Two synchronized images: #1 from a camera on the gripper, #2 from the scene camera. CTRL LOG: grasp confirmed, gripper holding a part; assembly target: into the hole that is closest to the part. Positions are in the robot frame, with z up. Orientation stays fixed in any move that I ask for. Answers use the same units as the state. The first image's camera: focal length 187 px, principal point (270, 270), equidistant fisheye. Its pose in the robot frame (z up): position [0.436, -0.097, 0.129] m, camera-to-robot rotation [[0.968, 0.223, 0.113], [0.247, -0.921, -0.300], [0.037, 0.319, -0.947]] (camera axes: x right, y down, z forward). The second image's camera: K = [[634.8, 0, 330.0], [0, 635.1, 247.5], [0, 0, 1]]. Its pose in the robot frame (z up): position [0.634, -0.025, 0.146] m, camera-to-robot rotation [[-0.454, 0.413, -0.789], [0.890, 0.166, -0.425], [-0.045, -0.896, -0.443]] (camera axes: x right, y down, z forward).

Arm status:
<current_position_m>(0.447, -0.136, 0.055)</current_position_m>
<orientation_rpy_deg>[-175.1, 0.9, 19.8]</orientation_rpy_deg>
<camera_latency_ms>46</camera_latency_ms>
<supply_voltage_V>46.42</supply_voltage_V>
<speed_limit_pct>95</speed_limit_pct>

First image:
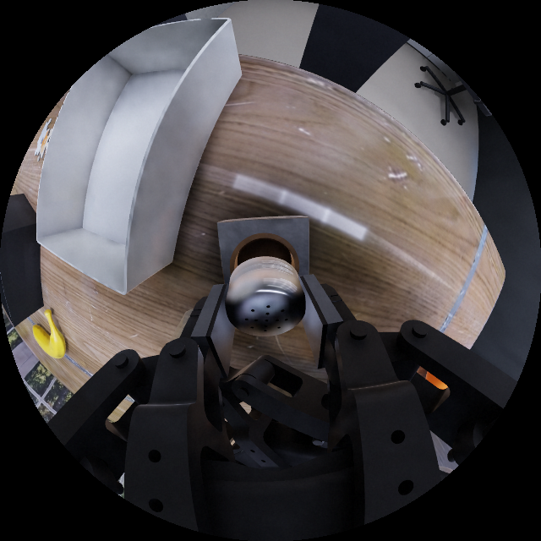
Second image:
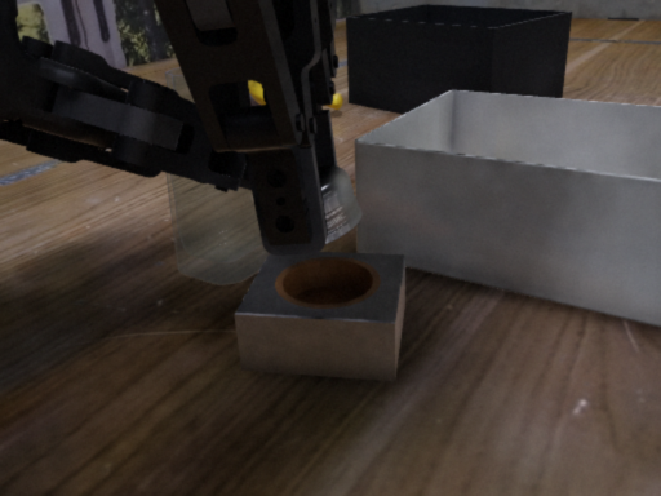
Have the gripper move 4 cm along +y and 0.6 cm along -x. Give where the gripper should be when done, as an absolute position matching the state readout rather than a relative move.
(0.441, -0.096, 0.055)

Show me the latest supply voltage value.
46.42 V
